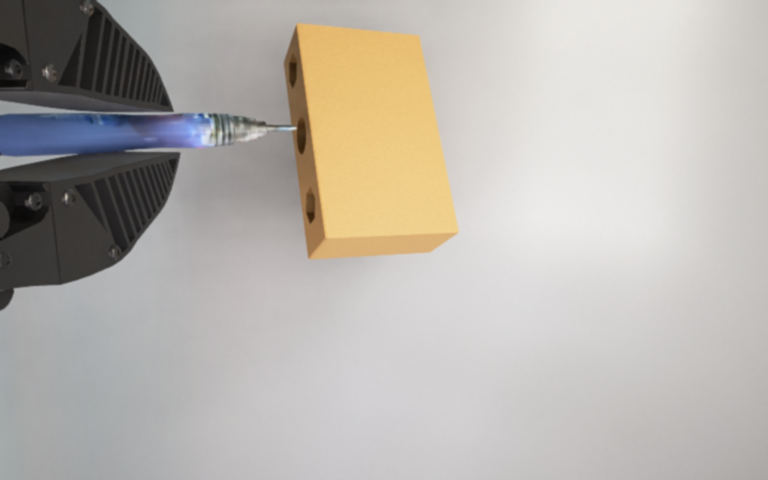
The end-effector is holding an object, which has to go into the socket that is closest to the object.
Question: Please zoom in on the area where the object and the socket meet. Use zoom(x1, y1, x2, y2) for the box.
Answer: zoom(160, 40, 370, 250)
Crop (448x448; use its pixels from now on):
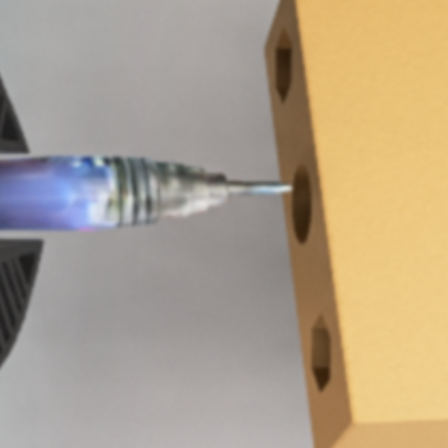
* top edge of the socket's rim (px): (301, 163)
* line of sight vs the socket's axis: 75.8 degrees
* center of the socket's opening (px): (301, 204)
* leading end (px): (292, 187)
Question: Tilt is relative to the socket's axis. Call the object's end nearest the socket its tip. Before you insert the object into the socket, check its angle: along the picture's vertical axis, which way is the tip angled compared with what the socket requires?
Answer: Up
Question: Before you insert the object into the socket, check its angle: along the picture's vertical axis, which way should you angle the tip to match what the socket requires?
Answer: Down
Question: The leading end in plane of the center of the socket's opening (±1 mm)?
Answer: no
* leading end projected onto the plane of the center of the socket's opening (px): (312, 188)
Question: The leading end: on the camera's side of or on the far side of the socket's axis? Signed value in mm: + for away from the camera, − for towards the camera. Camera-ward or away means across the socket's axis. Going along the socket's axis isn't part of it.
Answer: -7.2
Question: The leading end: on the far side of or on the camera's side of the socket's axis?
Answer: camera's side
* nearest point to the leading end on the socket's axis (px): (281, 203)
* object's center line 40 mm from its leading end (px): (31, 194)
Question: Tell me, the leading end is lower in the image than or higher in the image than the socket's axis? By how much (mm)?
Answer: higher, 2.7 mm
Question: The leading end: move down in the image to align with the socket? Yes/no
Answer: yes
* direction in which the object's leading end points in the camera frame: [0.91, -0.11, 0.41]
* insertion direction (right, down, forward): [0.92, -0.04, 0.38]
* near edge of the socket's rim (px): (311, 204)
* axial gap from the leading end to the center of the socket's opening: 3.4 mm
